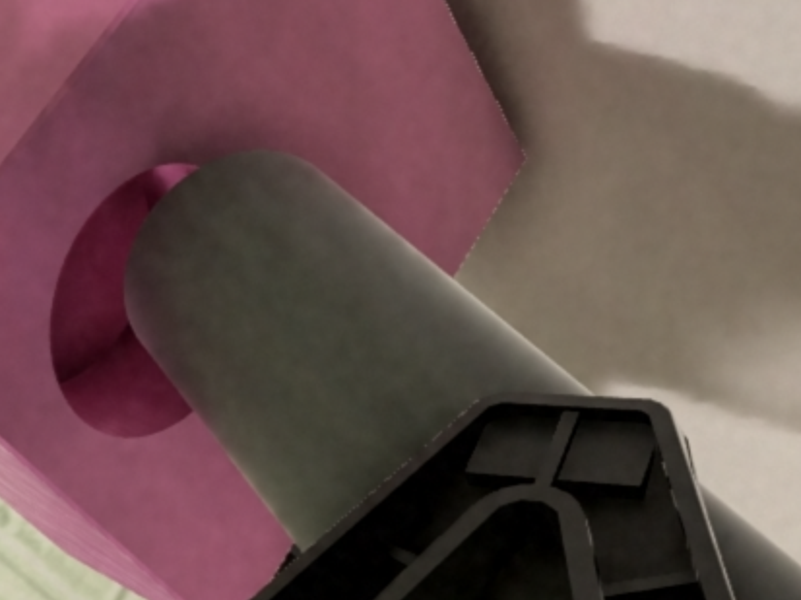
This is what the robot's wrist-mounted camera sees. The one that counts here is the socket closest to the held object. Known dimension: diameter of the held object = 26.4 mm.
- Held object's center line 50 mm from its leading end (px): (510, 544)
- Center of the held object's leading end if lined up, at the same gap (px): (202, 316)
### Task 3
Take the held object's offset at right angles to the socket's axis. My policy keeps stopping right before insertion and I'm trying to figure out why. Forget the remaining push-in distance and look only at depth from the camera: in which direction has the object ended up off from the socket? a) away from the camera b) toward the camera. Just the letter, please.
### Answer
a
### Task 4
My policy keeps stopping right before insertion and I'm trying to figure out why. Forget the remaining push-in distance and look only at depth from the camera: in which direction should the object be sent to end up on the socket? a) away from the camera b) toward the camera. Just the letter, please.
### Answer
b
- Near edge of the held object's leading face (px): (142, 219)
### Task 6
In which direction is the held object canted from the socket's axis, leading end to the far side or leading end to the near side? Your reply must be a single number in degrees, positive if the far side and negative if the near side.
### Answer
14
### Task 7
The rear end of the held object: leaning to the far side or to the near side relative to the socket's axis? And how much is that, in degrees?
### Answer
Near side, 14°
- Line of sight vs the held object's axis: 38°
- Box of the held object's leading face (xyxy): [122, 148, 346, 372]
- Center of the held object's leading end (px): (238, 263)
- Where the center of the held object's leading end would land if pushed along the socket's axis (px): (196, 250)
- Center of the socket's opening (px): (160, 301)
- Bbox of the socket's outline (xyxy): [49, 164, 257, 437]
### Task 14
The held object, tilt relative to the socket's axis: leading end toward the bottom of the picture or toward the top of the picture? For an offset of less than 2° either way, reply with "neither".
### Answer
Up
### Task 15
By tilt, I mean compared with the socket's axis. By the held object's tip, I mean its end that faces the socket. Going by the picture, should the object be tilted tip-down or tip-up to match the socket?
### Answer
tip-down
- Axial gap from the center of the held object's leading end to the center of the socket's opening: 6 mm
